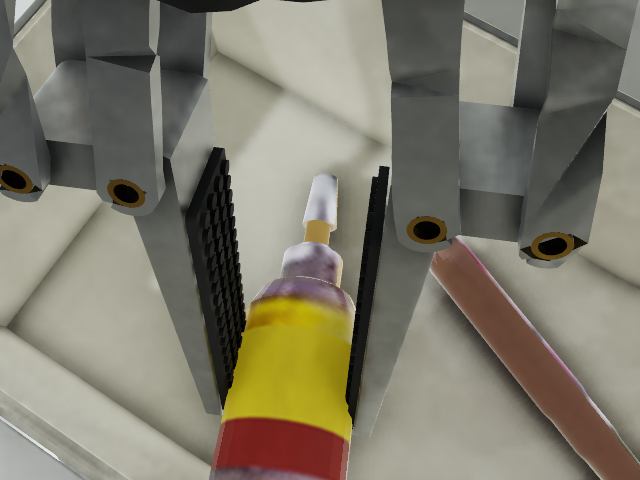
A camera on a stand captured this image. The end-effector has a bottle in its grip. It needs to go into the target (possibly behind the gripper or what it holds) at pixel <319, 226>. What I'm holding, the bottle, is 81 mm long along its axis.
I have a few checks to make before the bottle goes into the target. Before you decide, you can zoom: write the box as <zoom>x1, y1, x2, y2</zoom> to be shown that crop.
<zoom>230, 180, 390, 340</zoom>
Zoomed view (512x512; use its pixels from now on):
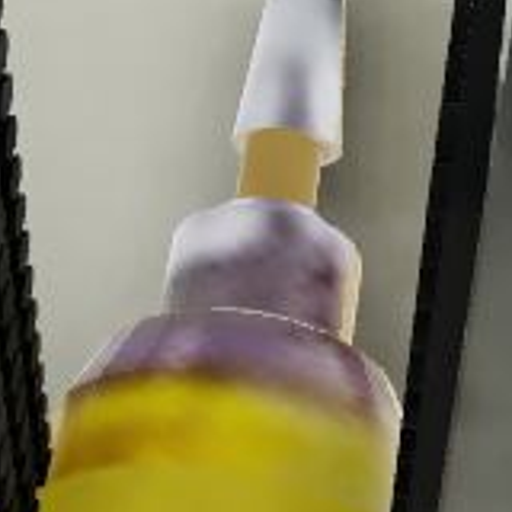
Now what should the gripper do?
Tilt the bottle's tail end 14° further from the camera, pivoting on its leading end. Shift the bottle 3.9 mm further from the camera. Then push it straight in.
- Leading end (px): x=283, y=149
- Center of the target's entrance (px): x=286, y=147
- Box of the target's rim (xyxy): [241, 131, 330, 163]
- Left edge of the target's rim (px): x=241, y=141
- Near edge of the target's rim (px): x=288, y=132
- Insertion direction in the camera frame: [0.13, -0.94, 0.31]
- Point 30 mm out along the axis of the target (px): x=244, y=451
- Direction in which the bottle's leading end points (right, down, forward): [0.13, -0.84, 0.53]
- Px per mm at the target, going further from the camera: 3.4
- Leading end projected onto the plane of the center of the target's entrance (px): x=285, y=133
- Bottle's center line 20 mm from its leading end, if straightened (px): x=255, y=352
